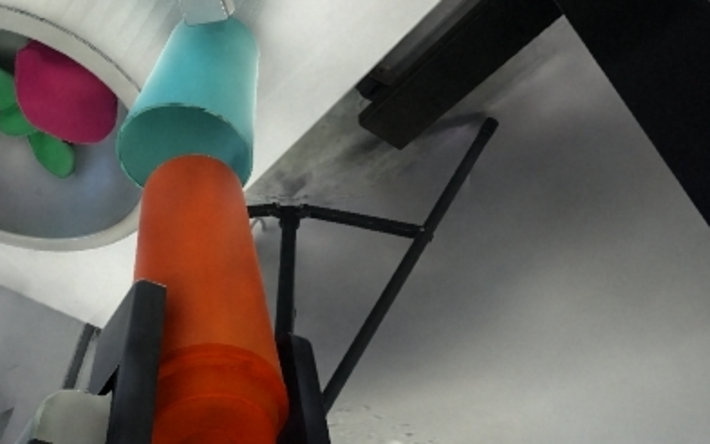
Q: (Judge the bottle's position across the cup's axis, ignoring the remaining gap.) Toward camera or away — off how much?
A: 7.3 mm away from the camera.
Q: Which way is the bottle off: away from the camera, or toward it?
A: away
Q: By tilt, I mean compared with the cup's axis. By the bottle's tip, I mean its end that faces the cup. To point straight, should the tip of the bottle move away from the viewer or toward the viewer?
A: toward
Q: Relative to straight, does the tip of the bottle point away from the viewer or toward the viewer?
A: away
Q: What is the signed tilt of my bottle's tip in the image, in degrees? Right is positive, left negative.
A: -8°
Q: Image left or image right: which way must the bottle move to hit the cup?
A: Image left
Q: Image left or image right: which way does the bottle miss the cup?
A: Image right
